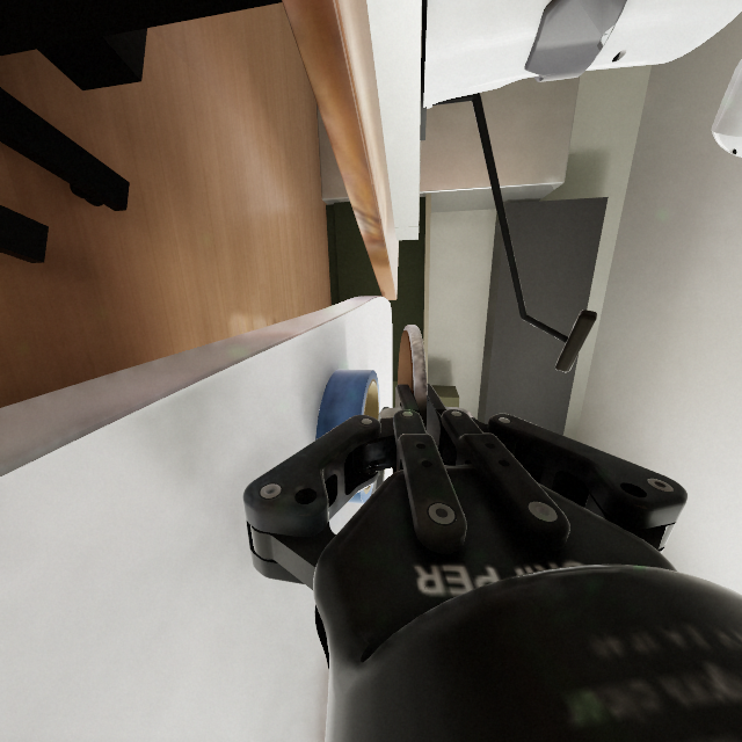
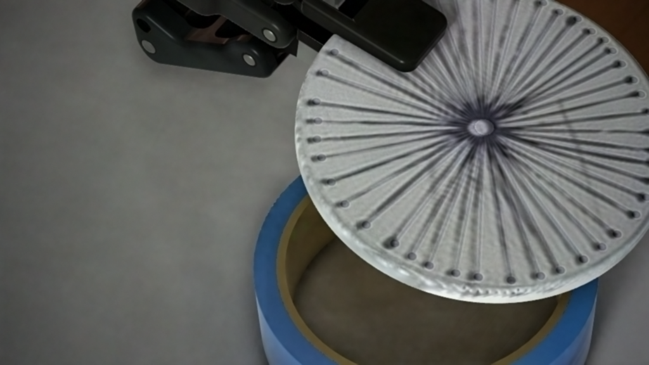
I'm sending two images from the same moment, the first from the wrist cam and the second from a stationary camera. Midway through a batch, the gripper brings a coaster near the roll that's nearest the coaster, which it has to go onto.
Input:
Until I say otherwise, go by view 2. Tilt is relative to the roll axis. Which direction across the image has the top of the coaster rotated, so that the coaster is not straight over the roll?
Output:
Right

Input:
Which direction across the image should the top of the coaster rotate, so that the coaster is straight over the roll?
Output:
Left

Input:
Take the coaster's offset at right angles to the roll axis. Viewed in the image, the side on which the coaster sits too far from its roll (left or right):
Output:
Right

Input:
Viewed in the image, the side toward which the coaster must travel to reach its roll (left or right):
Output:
Left

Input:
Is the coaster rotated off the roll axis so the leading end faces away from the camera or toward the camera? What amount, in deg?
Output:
away, 6 degrees

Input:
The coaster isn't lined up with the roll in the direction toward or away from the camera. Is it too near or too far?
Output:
Too far

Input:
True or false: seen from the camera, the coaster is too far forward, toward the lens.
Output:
False
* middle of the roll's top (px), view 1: x=371, y=433
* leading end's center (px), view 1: x=403, y=399
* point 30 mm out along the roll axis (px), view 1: x=412, y=435
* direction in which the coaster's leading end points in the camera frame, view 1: [-1.00, -0.01, 0.01]
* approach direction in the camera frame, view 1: [-0.99, -0.03, 0.16]
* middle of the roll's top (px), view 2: x=424, y=261
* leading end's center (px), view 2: x=480, y=143
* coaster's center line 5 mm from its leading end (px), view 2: x=482, y=132
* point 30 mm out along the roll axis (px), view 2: x=424, y=194
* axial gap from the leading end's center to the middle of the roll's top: 23 mm
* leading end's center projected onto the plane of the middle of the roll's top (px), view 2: x=478, y=194
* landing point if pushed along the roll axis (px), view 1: x=370, y=398
